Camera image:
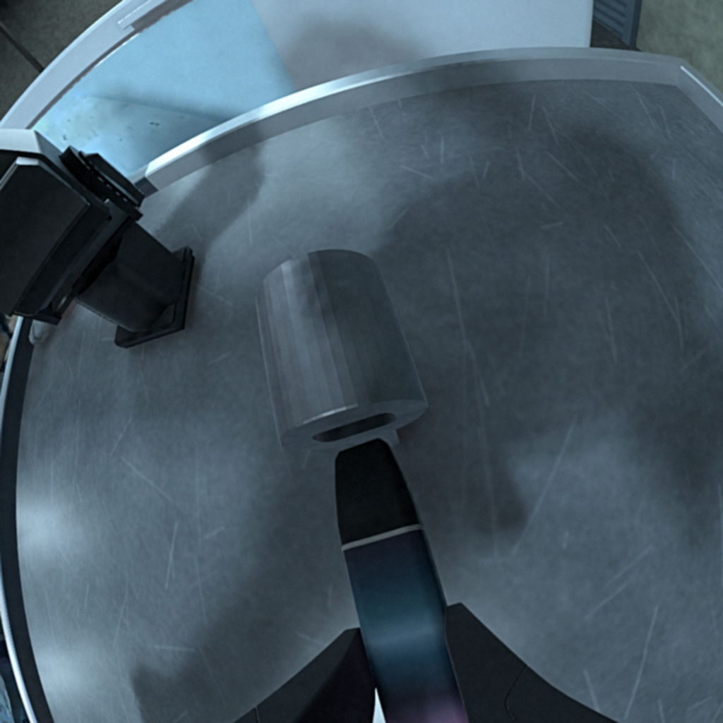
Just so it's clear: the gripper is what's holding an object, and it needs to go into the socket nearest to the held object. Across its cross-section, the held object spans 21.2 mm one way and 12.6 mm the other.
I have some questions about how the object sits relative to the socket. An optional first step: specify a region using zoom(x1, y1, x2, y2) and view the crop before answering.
zoom(150, 290, 550, 690)
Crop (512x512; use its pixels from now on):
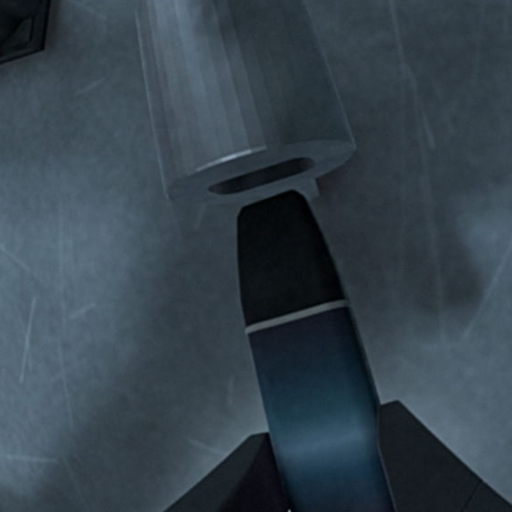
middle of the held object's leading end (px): x=269, y=201
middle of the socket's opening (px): x=262, y=177
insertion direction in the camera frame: [-0.25, -0.89, 0.39]
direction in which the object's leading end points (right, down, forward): [-0.22, -0.77, 0.60]
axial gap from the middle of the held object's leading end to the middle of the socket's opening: 6.5 mm
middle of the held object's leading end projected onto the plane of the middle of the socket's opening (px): x=262, y=173

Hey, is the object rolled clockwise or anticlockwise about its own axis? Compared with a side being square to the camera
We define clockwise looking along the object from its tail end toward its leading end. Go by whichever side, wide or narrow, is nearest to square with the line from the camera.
anticlockwise

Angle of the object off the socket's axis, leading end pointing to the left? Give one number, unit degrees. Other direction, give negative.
-1

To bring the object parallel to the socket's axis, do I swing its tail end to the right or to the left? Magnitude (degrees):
right, 1°

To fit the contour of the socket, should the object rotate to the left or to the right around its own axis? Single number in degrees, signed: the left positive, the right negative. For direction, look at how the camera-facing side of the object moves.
-1

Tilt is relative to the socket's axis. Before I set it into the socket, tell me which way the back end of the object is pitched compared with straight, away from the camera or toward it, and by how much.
Toward the camera by 14°

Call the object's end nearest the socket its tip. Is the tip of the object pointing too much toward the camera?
No

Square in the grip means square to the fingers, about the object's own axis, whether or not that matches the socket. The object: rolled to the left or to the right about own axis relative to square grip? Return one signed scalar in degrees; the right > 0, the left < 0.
-1
